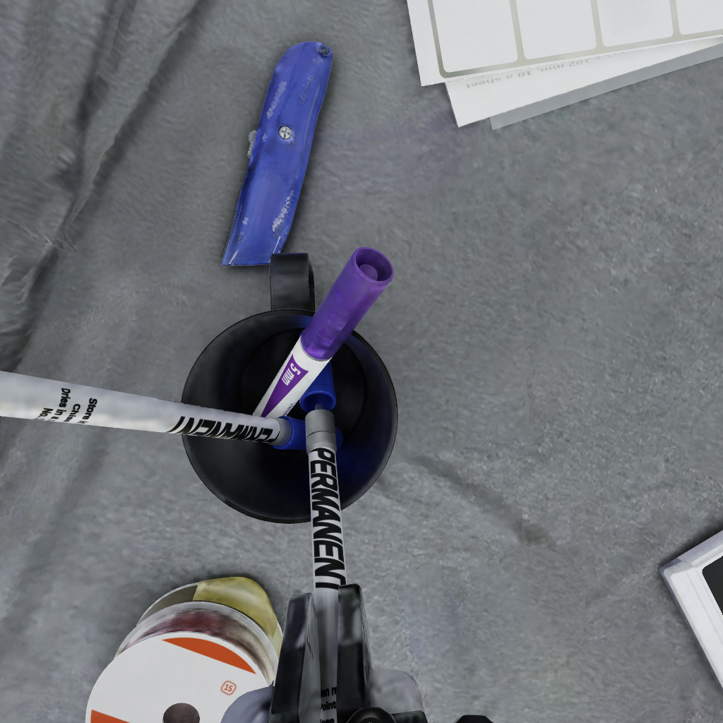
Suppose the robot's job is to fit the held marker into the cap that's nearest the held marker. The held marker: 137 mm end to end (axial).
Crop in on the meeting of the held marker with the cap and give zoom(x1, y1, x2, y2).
zoom(270, 380, 390, 500)
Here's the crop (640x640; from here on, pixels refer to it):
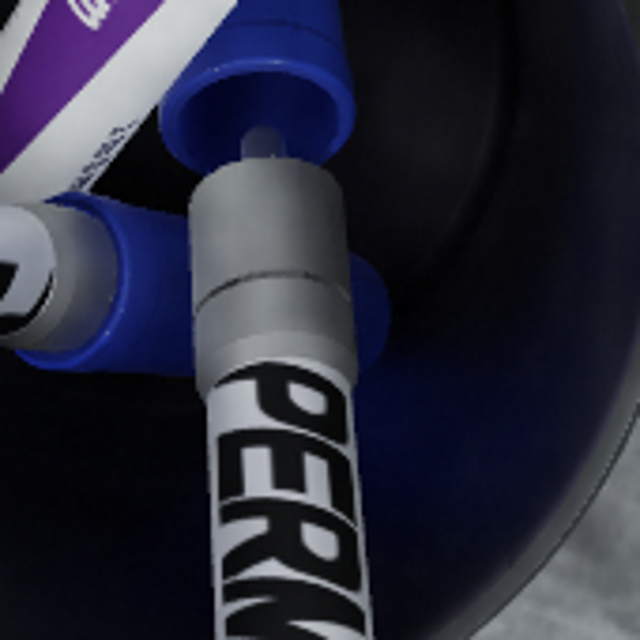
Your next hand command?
It's lined up and straight, so push it straight in.
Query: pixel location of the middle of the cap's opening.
(258, 124)
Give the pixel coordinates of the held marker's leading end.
(262, 129)
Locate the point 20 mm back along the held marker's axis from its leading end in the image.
(274, 326)
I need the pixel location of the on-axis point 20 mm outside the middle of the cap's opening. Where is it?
(273, 317)
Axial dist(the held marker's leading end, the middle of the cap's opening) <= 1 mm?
yes
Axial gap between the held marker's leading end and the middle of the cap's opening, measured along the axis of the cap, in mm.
0.6 mm
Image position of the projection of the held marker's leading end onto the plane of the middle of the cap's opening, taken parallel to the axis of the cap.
(261, 124)
